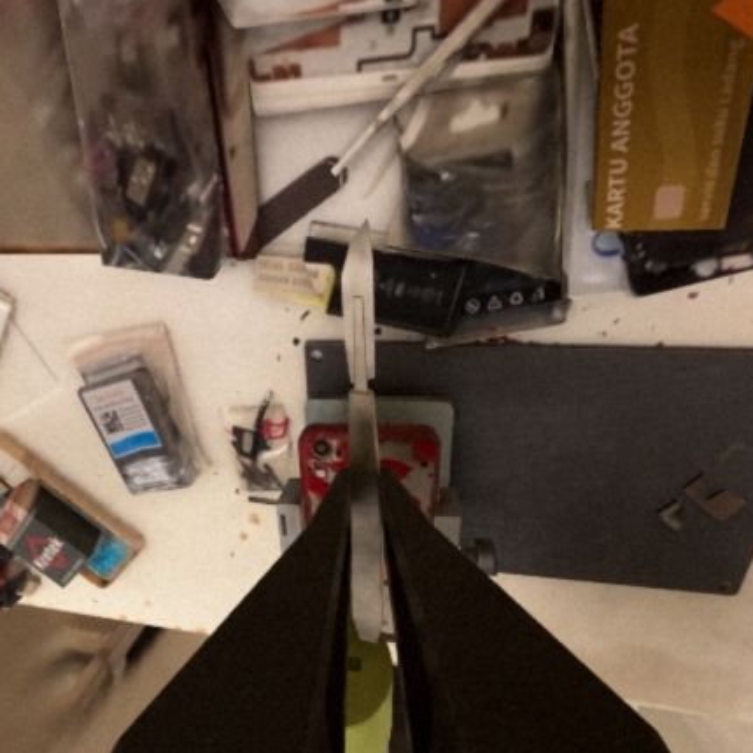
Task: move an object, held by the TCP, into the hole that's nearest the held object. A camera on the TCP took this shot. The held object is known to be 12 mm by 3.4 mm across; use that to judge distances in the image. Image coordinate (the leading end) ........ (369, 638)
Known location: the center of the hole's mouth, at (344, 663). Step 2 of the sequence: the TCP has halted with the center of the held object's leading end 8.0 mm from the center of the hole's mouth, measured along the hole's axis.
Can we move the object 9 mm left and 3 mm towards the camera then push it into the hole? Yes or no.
No. Twist the object 9° counterclockwise, as seen from its tail end. Then make that move, and guide it straight in.
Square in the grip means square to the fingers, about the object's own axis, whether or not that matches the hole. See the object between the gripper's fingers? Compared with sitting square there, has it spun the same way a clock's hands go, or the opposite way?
It has spun the same way as a clock's hands, by 14°.
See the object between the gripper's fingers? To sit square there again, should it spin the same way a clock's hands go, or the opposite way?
It should spin the opposite way to a clock's hands, by 14°.
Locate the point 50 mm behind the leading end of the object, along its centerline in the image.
(365, 530)
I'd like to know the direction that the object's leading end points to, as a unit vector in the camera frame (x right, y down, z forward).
[0.04, 0.96, 0.29]
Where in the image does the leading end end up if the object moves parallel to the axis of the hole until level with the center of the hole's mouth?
(369, 652)
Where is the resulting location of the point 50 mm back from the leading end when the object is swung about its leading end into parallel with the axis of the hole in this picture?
(368, 532)
